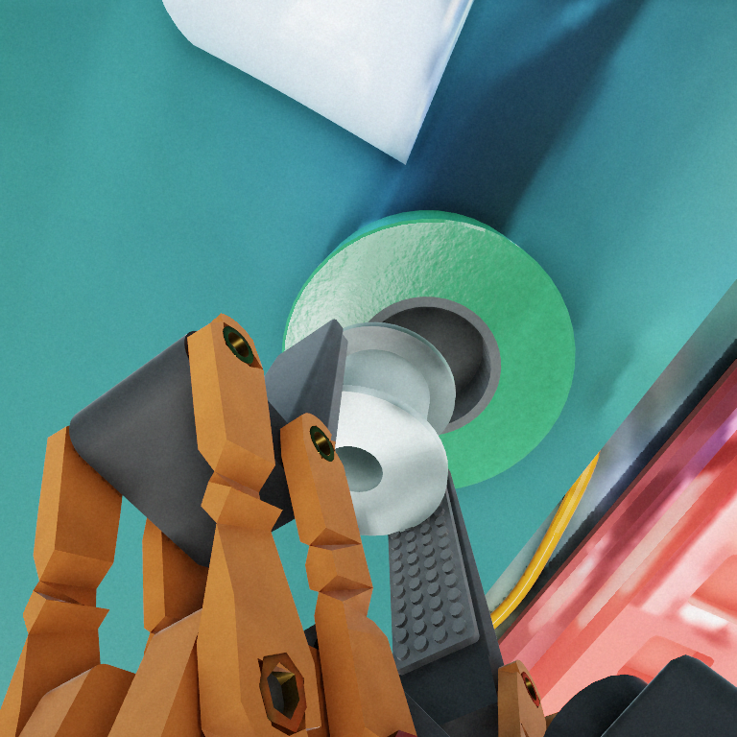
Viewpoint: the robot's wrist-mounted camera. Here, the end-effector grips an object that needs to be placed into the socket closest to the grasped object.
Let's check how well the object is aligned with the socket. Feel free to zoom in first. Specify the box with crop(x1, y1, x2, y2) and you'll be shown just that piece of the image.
crop(180, 170, 570, 560)
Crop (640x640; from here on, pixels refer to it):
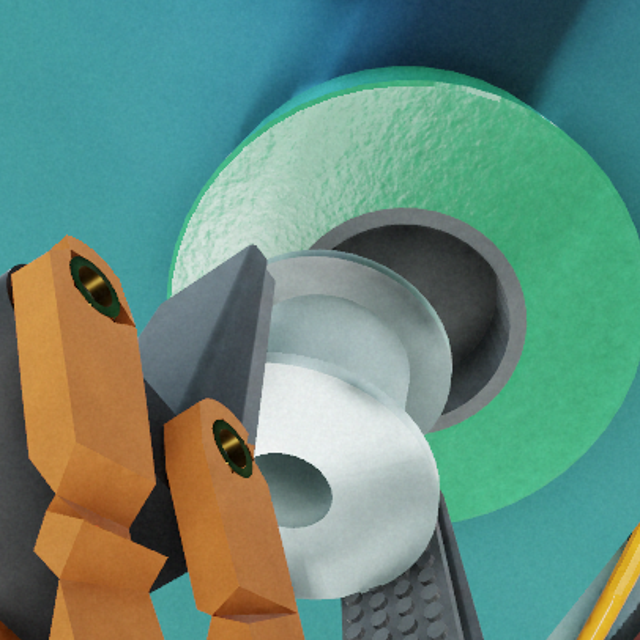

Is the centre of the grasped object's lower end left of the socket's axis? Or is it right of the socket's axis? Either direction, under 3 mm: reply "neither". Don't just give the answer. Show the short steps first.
Leading end at (327, 360), socket at (401, 328)
Gap along the axis ≈ 32.2 mm
Pushed straight in, it lands at (335, 305)
Its miss has a component of 66.4 px left
Scale that way ≈ 4.19 px/mm
Offset = 66.4 / 4.19 = 15.8 mm
=> left

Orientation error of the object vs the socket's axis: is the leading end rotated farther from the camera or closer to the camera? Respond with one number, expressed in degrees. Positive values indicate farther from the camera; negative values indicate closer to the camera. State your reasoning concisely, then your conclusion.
Leading end at (327, 360)
30 mm back along its center line: (296, 454)
If it were straight, that would be at (317, 432)
The difference has a component of 23.9 px farther from the camera
At about 5.12 px/mm, that's 23.9 / 5.12 = 4.7 mm
Its rear end leans asin(4.7 / 30) = 9° that way, so its leading end points closer to the camera
=> -9

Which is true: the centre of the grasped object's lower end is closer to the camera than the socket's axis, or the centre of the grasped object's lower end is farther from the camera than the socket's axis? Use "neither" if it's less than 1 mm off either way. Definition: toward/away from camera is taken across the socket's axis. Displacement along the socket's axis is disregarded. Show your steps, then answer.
Leading end at (327, 360), socket at (401, 328)
Gap along the axis ≈ 32.2 mm
Pushed straight in, it lands at (335, 305)
Its miss has a component of 19.7 px closer to the camera
Scale that way ≈ 3.89 px/mm
Offset = 19.7 / 3.89 = 5.1 mm
=> closer

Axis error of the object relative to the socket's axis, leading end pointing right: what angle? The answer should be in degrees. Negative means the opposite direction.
+7

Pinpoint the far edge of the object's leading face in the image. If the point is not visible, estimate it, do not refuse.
(328, 456)

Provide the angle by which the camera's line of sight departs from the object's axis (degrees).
34 degrees

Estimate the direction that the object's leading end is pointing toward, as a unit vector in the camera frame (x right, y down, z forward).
[0.20, -0.50, 0.84]
